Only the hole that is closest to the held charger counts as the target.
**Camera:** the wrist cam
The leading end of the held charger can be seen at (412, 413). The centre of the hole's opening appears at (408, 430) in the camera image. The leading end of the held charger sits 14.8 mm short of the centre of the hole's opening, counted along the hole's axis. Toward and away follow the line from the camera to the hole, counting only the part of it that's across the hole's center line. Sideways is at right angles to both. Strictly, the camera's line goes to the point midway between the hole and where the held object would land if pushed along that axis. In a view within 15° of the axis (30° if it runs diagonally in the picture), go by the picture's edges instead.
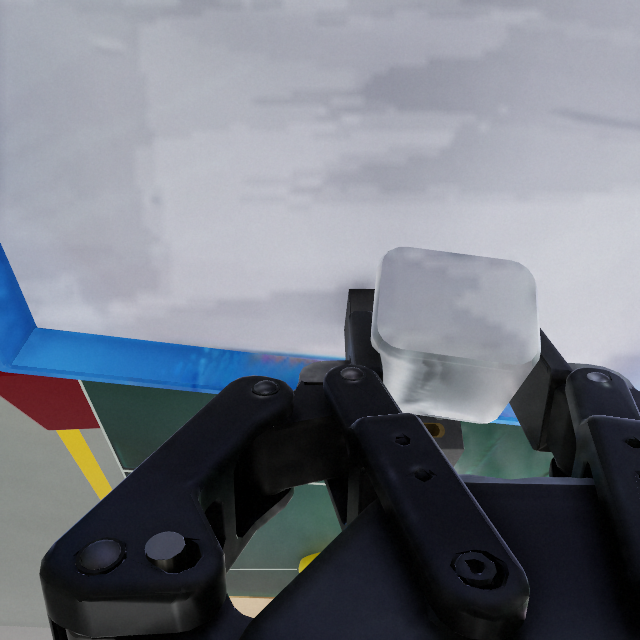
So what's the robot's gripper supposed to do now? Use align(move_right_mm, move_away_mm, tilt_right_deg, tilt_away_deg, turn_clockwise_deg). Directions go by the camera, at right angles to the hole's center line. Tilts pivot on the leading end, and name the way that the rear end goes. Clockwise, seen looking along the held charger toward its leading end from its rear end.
align(0.7, 0.3, -1, 6, 0)

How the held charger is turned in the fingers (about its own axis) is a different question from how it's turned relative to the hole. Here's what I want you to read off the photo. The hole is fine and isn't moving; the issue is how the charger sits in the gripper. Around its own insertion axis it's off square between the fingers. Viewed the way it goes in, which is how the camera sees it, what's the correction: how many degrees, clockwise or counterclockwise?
5 degrees counterclockwise

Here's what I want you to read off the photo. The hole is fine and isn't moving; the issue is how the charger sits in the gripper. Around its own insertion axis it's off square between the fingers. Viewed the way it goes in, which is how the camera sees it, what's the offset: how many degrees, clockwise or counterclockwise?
5 degrees clockwise
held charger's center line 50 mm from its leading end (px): (437, 358)
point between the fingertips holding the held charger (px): (435, 340)
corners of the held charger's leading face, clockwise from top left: (382, 406), (443, 412), (443, 421), (381, 415)
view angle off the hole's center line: 25°
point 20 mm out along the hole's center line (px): (417, 407)
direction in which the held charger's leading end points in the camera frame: [0.00, 0.45, 0.89]
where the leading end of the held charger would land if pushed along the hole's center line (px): (406, 430)
